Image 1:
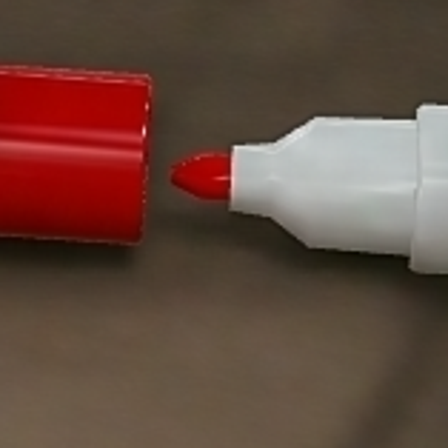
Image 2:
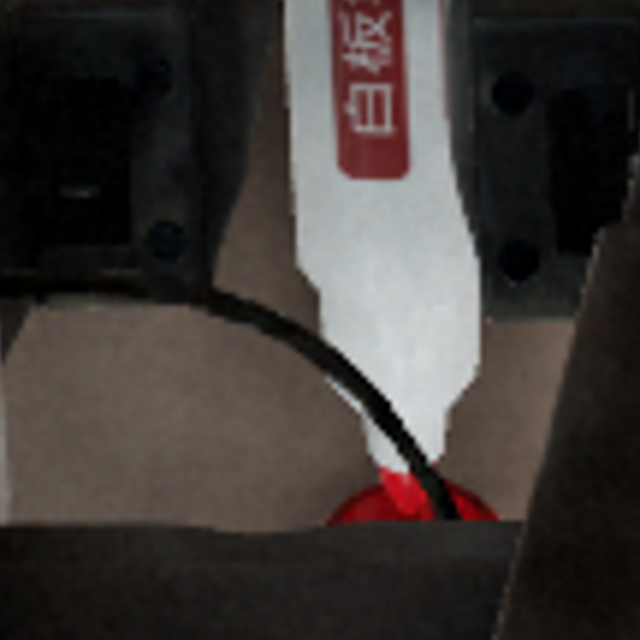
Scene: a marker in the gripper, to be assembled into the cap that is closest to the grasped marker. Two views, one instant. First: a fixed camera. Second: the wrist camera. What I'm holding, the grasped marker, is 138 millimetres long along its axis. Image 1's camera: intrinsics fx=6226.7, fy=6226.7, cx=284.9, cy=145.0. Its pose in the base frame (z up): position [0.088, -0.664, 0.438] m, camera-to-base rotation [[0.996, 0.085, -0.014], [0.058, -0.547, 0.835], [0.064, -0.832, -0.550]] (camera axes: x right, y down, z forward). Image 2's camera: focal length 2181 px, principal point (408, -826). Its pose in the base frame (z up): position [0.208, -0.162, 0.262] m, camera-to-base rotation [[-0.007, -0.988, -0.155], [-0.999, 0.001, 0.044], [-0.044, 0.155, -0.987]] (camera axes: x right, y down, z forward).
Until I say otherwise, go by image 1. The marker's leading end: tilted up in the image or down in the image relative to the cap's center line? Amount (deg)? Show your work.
Leading end at (170, 174)
20 mm back along its center line: (373, 185)
If it were straight, that would be at (372, 188)
The difference has a component of 2.2 px up in the image
At about 10.13 px/mm, that's 2.2 / 10.13 = 0.2 mm
Its rear end leans asin(0.2 / 20) = 1° that way, so its leading end points down in the image
Final answer: down, 1°
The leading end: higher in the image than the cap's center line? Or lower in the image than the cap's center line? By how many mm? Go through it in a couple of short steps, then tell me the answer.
Leading end at (170, 174), cap at (146, 160)
Gap along the axis ≈ 2.4 mm
Pushed straight in, it lands at (146, 173)
Its miss has a component of 12.8 px down in the image
Scale that way ≈ 10.14 px/mm
Offset = 12.8 / 10.14 = 1.3 mm
Final answer: lower, 1.3 mm
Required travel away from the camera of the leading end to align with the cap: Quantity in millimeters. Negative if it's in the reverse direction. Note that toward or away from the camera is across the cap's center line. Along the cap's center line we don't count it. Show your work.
Image 1: leading end at (170, 174), cap at (146, 160)
Image 2: leading end at (409, 506), cap at (411, 547)
Let g be the gap along the axis, d the offset away from image 1's camera, and s the offset downward in image 1
s ≈ 1.3 mm
In image 1 it looks 2.5 mm out along the axis: 1.0 g = 2.5
In image 2 it looks 0.0 mm across the axis (right is positive): -0.78 d + 0.62 s = 0.0
Solving: g = 2.5 mm, d = 1.0 mm
Final answer: -1.0
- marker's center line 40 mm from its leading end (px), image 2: (389, 71)
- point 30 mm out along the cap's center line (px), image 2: (395, 219)
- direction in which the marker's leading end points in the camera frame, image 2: [0.04, 0.98, 0.17]
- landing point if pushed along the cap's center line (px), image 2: (410, 532)
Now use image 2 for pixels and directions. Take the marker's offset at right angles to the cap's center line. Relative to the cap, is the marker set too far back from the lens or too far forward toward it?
Too far back from the lens, 1.6 mm.
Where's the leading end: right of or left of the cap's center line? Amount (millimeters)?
0.0 mm
